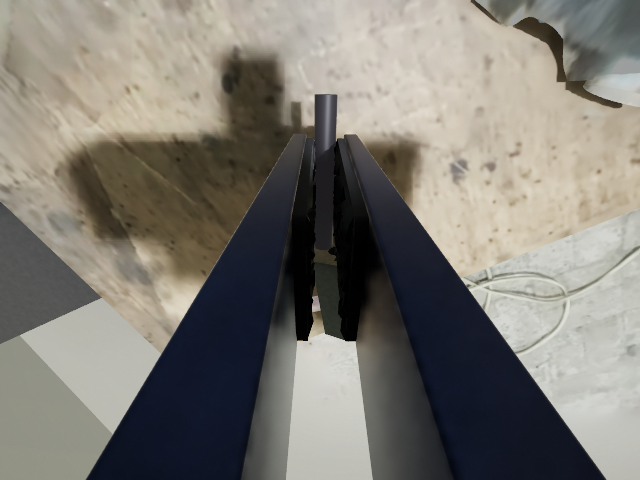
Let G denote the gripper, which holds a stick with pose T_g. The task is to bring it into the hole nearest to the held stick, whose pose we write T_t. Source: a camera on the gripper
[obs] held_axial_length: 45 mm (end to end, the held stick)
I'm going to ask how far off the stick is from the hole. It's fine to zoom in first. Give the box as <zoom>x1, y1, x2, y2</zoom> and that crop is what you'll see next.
<zoom>260, 160, 410, 310</zoom>
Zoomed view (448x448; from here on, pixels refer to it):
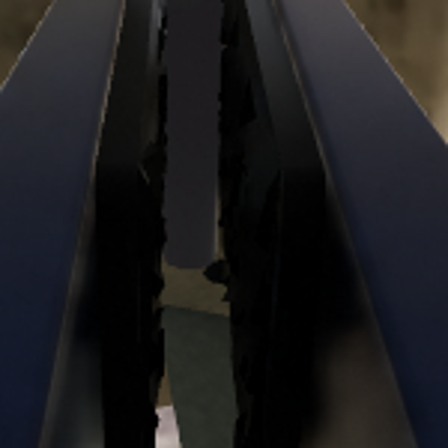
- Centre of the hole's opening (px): (229, 270)
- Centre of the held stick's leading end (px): (189, 256)
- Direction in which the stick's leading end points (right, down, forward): [-0.01, 0.88, 0.47]
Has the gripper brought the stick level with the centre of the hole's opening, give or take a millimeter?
No
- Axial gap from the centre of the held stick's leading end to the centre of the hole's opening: 6.6 mm
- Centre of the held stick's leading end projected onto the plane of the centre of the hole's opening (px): (197, 306)
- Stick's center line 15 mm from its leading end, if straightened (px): (169, 130)
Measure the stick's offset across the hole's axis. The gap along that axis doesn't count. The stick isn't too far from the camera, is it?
No, it isn't.
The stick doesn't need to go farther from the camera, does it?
Yes, it does.
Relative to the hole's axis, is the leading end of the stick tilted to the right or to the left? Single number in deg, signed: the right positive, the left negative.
-9
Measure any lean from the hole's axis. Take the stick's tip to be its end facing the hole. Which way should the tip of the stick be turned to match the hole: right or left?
Right
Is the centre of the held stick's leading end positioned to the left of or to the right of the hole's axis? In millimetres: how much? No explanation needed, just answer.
4.4 mm left
